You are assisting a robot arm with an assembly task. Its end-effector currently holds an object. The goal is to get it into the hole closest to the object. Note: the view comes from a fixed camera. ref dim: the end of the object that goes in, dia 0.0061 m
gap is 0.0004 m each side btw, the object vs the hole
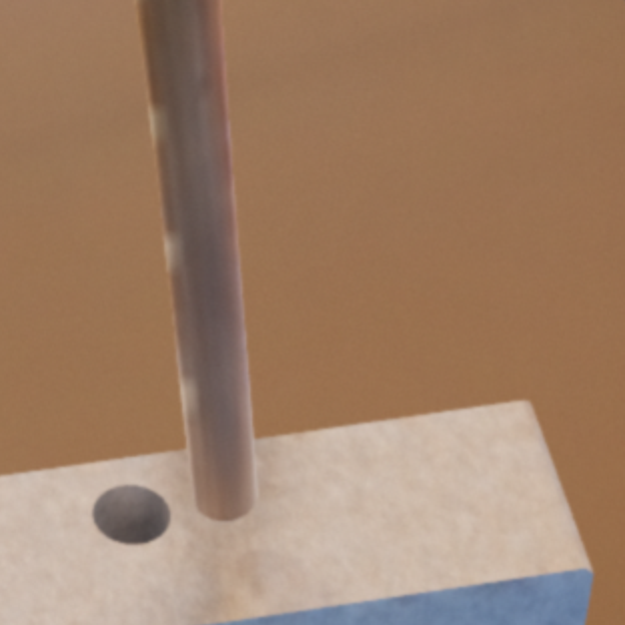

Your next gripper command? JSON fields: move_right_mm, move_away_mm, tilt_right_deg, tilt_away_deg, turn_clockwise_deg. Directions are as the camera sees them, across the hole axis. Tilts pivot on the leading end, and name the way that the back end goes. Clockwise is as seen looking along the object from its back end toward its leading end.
{"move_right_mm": -8.1, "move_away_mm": 1.2, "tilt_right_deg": 7, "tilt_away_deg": 7, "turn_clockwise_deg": 0}
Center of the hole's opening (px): (131, 514)
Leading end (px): (226, 502)
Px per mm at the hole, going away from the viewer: 8.6
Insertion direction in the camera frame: [-0.07, 0.65, 0.75]
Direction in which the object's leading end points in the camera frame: [0.06, 0.57, 0.82]
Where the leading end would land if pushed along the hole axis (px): (222, 535)
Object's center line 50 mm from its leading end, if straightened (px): (271, 112)
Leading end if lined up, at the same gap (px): (135, 482)
